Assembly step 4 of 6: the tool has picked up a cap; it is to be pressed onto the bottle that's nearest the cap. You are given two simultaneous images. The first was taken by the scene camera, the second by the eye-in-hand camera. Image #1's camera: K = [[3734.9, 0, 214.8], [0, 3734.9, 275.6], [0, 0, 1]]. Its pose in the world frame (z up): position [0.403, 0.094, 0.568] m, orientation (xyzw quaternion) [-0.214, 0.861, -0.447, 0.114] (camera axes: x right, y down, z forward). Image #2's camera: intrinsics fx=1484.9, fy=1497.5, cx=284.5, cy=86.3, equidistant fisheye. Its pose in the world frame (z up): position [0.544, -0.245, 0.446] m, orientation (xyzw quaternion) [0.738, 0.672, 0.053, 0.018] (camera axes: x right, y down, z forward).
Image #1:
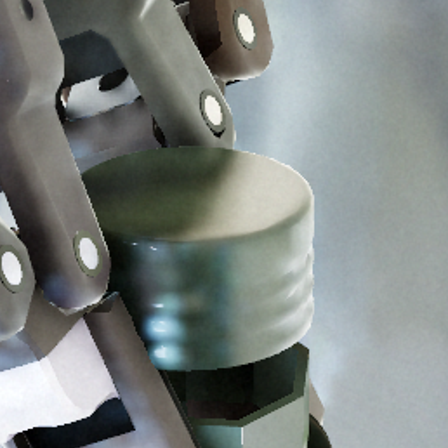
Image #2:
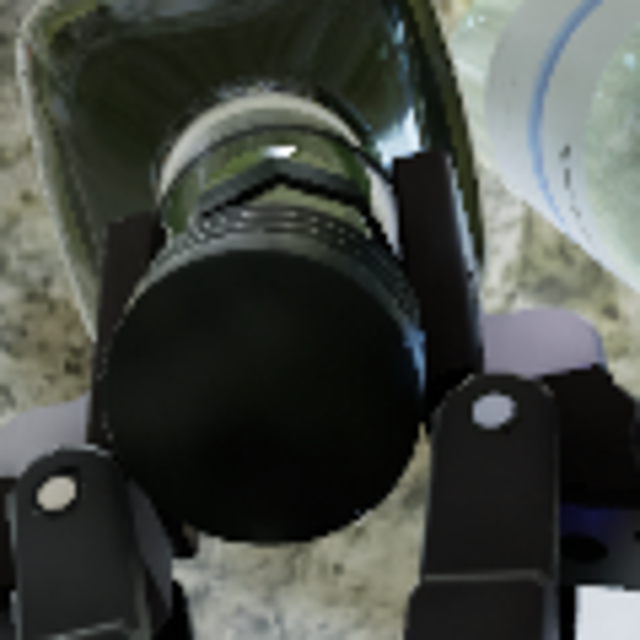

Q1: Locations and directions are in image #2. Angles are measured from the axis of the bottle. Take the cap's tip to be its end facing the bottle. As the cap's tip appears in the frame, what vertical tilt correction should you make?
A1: Tip tilted down
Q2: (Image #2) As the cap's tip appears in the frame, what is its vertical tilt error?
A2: Tip tilted up
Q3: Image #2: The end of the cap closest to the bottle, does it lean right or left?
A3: It leans right.
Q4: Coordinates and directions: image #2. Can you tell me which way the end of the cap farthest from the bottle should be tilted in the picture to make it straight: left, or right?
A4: Right
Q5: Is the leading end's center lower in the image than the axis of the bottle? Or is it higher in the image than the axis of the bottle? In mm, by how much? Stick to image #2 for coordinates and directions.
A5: Lower, 4.4 mm
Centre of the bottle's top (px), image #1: (211, 367)
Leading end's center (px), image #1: (190, 316)
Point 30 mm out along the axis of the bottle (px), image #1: (210, 168)
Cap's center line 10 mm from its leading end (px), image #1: (188, 244)
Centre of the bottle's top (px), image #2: (290, 290)
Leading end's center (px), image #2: (276, 342)
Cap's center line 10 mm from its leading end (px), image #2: (266, 378)
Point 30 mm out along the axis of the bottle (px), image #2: (309, 368)
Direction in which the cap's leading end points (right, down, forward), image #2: [0.09, -0.20, 0.98]
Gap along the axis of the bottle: 5.1 mm
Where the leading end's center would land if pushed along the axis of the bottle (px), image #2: (274, 329)
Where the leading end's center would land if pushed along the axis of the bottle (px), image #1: (190, 349)
